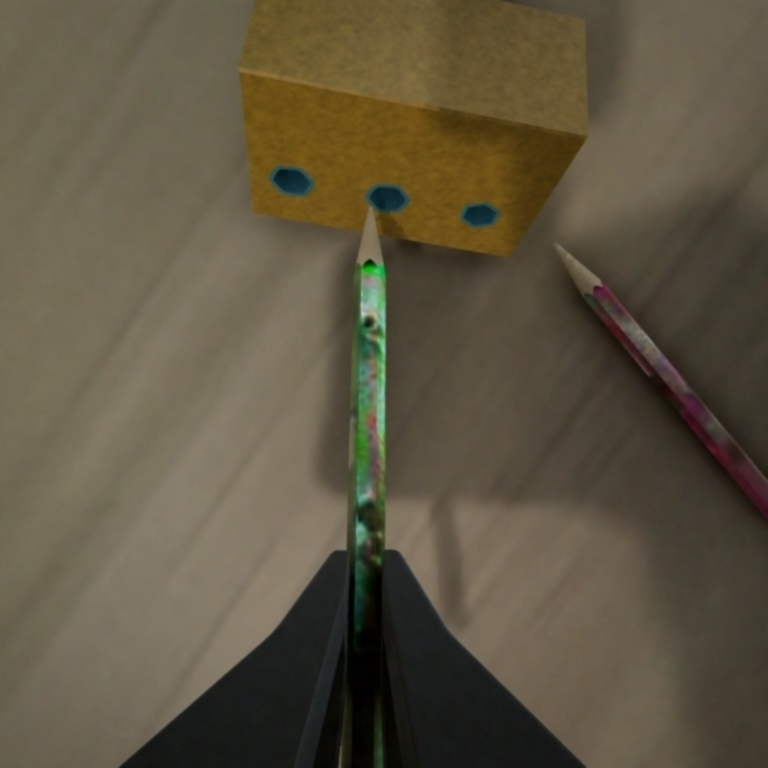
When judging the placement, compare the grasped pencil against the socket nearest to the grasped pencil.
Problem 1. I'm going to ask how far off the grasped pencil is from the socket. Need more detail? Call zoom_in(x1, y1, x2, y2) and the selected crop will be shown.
zoom_in(320, 120, 520, 320)
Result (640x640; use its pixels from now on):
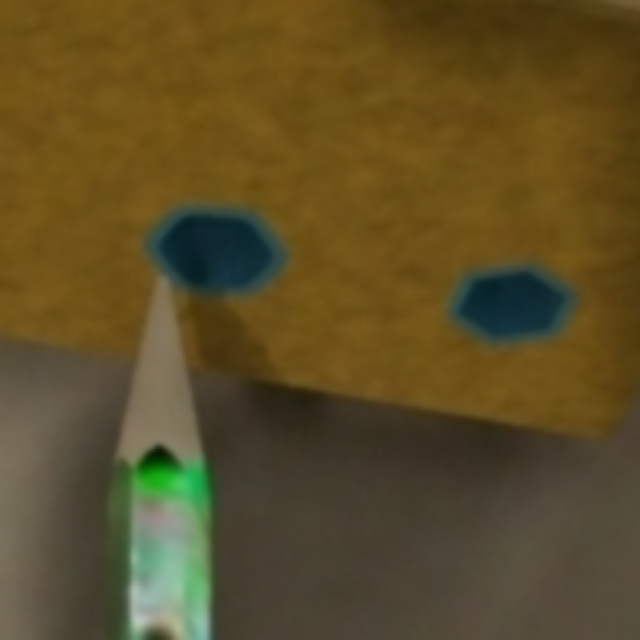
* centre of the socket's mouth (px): (215, 252)
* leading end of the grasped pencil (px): (162, 279)
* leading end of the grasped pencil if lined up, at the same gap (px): (208, 316)
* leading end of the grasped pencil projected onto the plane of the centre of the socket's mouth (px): (171, 213)

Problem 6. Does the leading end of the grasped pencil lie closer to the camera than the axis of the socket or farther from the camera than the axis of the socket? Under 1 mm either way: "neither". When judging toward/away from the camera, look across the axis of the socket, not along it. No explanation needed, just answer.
closer

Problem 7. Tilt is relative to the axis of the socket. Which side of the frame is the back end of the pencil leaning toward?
Right

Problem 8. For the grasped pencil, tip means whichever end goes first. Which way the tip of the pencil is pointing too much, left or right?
It points too much to the left.

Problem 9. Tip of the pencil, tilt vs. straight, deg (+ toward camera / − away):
-3°

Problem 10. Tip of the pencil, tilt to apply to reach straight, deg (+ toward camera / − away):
3°
